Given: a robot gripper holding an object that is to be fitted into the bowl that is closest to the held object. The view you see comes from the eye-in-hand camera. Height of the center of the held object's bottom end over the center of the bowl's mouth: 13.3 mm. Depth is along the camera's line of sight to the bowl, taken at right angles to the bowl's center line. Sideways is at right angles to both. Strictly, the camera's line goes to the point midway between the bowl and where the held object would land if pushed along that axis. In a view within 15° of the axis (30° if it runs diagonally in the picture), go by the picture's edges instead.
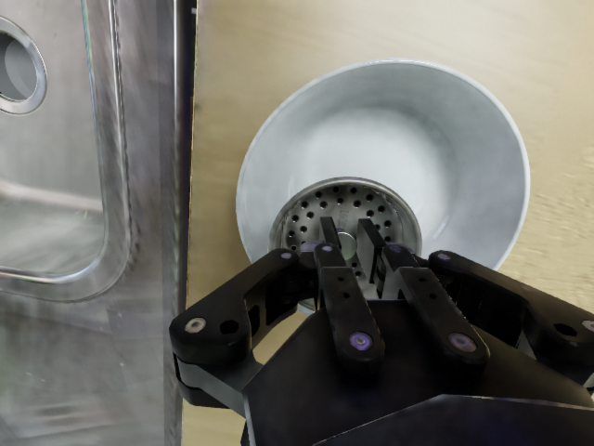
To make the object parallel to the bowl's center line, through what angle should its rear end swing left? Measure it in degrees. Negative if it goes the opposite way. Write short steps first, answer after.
Leading end at [339, 235]
20 mm back along its center line: [343, 250]
If it were straight, that would be at [341, 250]
The difference has a component of 1.1 px right
At about 1.87 px/mm, that's 1.1 / 1.87 = 0.6 mm
Its rear end leans asin(0.6 / 20) = 2° that way, so its leading end points left
Answer: 2
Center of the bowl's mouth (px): [375, 217]
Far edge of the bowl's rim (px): [407, 323]
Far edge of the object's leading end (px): [355, 279]
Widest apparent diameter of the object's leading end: 109 px
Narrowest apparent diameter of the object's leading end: 99 px
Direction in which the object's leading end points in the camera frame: [0.04, -0.37, 0.93]
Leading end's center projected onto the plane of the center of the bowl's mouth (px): [338, 227]
